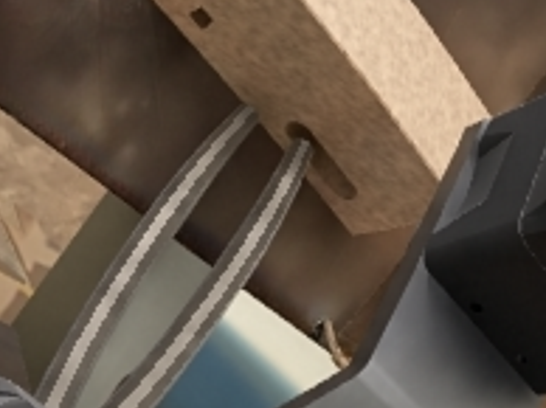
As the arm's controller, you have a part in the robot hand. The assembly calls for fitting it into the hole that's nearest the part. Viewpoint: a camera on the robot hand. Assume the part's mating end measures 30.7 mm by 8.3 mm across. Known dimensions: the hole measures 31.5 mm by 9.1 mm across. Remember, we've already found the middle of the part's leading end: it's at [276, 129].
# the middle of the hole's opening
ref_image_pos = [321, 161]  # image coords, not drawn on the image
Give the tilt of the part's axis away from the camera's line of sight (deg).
50
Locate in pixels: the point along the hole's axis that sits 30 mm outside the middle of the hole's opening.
[274, 233]
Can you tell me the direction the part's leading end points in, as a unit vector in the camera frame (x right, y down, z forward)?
[0.52, -0.74, 0.43]
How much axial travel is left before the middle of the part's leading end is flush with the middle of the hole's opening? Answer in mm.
3 mm
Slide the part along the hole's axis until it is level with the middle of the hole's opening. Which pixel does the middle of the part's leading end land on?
[280, 124]
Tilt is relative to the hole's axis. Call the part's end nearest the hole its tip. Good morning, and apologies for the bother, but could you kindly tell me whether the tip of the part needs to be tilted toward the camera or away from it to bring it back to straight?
Toward
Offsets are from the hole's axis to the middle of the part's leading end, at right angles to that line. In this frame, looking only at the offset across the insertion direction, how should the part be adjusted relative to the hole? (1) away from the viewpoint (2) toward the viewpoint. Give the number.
1
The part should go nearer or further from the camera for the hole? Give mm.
Further, 3 mm.
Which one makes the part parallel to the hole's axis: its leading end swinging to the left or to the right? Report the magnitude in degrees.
1° right
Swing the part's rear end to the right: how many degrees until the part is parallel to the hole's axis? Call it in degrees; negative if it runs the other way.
-1
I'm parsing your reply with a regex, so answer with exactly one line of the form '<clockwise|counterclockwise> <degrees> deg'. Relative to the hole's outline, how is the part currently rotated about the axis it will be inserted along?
counterclockwise 27 deg
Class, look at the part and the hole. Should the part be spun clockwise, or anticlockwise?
clockwise
